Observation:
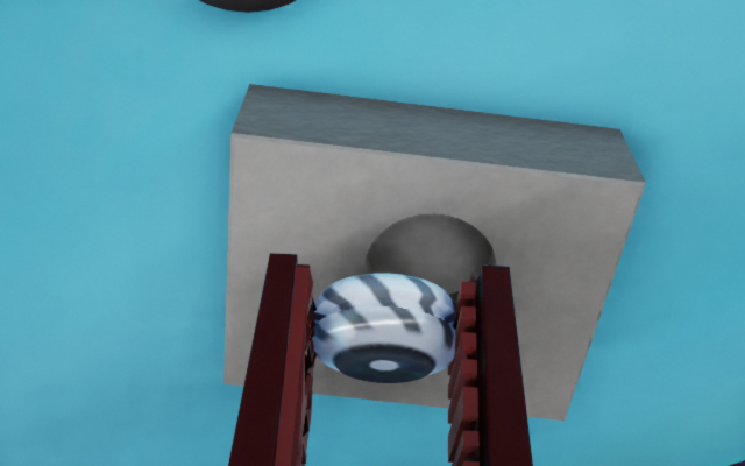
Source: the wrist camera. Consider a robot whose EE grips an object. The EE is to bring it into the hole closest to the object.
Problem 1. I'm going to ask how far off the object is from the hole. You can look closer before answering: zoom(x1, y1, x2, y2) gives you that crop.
zoom(210, 30, 560, 380)
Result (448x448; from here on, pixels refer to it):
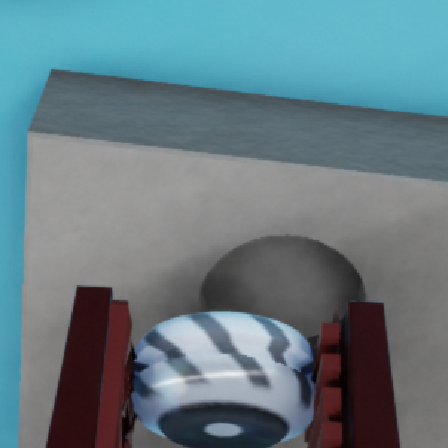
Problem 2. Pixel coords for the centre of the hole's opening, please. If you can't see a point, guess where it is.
(282, 306)
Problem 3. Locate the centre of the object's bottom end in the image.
(226, 338)
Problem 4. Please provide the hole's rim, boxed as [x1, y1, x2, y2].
[198, 235, 366, 372]
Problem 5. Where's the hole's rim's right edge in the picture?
(366, 305)
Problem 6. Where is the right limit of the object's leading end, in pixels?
(307, 339)
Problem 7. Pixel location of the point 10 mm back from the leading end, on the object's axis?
(223, 414)
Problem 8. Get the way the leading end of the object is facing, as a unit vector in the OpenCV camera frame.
[0.04, -0.86, 0.50]
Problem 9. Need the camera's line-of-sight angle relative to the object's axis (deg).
64
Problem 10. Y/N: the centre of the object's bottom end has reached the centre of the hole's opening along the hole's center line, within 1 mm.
No
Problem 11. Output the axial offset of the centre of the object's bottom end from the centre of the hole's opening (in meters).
0.0189
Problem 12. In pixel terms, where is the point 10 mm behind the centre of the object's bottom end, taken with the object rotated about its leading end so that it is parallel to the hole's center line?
(225, 391)
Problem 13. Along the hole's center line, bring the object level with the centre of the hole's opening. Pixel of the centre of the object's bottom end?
(228, 255)
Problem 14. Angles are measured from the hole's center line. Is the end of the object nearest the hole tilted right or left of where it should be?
right
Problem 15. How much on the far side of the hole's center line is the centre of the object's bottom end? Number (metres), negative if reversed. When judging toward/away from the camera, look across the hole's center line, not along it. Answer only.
-0.0088
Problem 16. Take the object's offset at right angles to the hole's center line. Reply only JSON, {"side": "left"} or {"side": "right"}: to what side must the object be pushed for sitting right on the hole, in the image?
{"side": "right"}
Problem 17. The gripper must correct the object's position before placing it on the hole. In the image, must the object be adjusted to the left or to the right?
To the right
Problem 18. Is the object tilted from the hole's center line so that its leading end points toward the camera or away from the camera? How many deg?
27 degrees toward
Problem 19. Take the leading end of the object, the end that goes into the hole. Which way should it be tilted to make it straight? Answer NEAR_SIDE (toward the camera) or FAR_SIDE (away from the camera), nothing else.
FAR_SIDE
